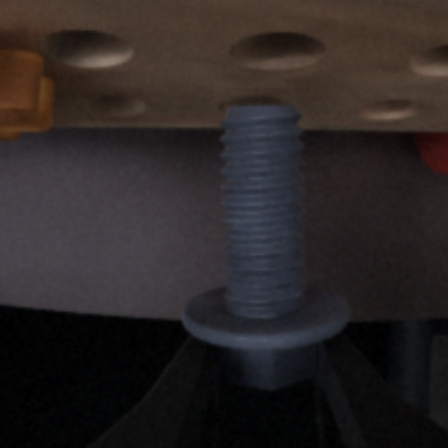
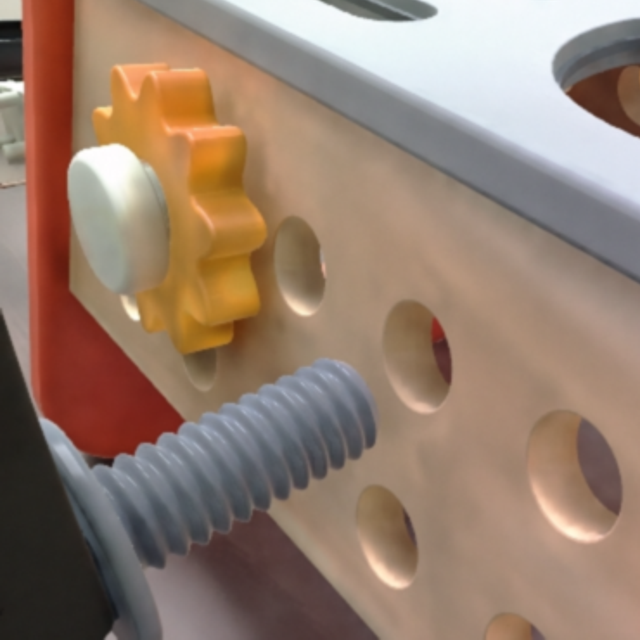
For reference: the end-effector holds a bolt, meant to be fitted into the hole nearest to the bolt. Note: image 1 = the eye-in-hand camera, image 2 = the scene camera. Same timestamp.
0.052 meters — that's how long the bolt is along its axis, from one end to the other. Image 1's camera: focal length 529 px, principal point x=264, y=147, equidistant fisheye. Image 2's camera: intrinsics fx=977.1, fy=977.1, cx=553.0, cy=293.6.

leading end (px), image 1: x=263, y=106
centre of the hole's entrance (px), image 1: x=277, y=52
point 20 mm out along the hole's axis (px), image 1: x=281, y=160
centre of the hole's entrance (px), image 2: x=415, y=356
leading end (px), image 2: x=356, y=399
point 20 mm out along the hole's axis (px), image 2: x=298, y=382
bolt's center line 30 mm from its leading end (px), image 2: x=166, y=498
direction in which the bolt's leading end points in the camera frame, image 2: [0.72, -0.37, 0.58]
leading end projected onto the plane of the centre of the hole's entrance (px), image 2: x=402, y=388
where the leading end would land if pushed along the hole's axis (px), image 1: x=262, y=65
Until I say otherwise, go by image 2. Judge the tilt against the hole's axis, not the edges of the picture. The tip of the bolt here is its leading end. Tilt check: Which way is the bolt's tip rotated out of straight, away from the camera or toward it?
The tip is rotated 7° toward the camera.
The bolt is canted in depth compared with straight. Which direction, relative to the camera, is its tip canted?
Toward the camera
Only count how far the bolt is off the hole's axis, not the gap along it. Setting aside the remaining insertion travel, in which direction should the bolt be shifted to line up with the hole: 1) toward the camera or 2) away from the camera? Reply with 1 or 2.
1
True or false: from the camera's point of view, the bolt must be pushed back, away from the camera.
False
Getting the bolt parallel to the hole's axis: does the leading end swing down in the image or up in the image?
down
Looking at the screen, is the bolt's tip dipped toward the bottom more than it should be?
No
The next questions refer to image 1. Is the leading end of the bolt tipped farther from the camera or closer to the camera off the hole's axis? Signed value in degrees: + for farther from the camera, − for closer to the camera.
-15
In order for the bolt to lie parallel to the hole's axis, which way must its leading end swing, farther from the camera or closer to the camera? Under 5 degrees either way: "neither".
farther
